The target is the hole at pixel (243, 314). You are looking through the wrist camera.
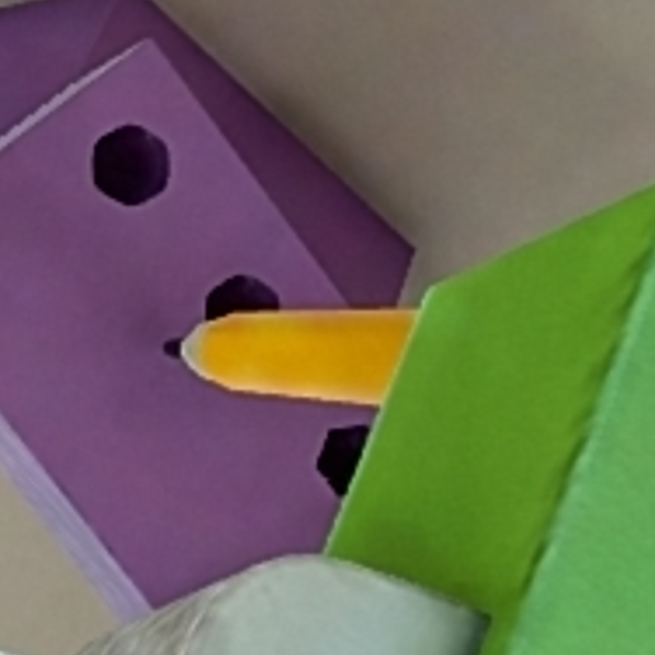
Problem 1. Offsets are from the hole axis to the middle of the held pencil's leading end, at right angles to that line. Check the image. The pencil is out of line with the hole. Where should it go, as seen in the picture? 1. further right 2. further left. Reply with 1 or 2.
1
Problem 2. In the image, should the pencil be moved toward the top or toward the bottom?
Top
